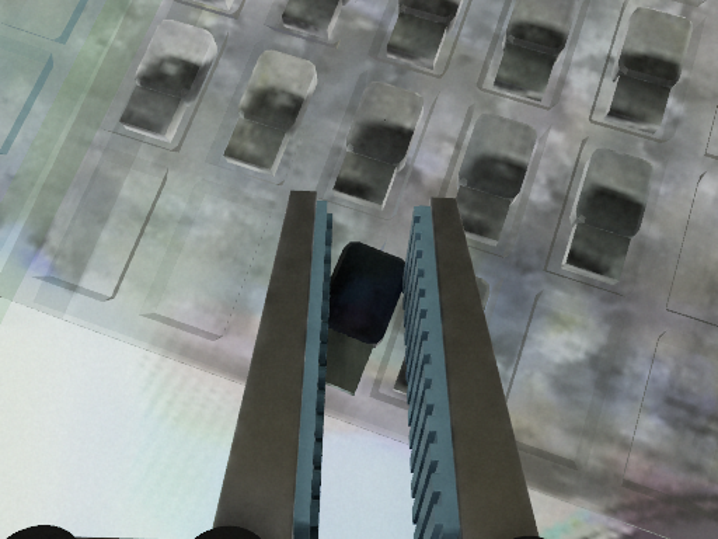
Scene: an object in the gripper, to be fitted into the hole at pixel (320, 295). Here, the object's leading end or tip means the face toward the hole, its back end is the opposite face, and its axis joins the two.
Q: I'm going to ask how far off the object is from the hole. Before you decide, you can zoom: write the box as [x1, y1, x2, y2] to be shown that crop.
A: [130, 159, 510, 539]
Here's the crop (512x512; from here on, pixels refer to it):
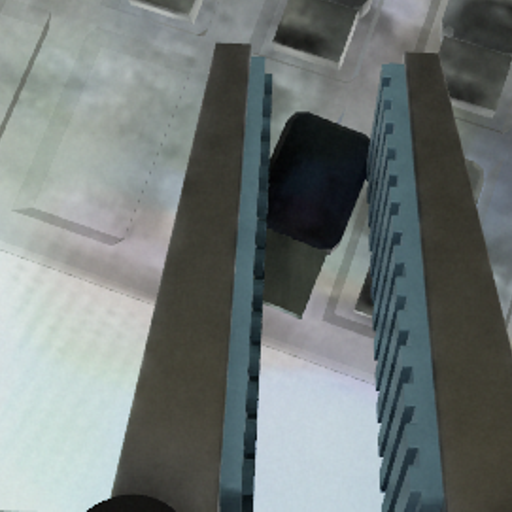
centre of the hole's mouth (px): (256, 184)
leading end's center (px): (299, 218)
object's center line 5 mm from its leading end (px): (300, 210)
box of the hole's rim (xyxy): [163, 72, 346, 303]
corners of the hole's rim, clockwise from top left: (237, 72), (346, 107), (276, 303), (163, 263)
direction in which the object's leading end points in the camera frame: [-0.03, 0.29, 0.96]
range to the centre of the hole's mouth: 15.3 cm
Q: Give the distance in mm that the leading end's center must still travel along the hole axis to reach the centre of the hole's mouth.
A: Hard to tell when looking along the axis: probably 0 to 17 mm. A side view would settle it.
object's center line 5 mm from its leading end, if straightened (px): (298, 212)
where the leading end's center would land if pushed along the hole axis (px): (302, 226)
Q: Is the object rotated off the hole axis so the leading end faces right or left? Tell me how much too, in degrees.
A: 5° left
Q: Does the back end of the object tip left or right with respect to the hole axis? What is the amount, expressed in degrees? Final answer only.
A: 5° right
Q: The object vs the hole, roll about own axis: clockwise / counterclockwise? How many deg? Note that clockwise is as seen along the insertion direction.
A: 2° clockwise
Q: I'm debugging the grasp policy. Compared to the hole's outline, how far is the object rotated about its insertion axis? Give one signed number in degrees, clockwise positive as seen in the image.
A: 2°
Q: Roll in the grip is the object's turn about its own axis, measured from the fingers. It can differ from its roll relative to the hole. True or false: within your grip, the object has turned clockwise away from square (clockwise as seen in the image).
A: True
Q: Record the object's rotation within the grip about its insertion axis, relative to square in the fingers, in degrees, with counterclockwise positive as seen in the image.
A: -20°
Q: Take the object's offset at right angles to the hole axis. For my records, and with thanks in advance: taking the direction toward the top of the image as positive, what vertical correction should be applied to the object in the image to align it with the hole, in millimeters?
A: +7.0 mm
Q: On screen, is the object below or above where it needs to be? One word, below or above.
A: below
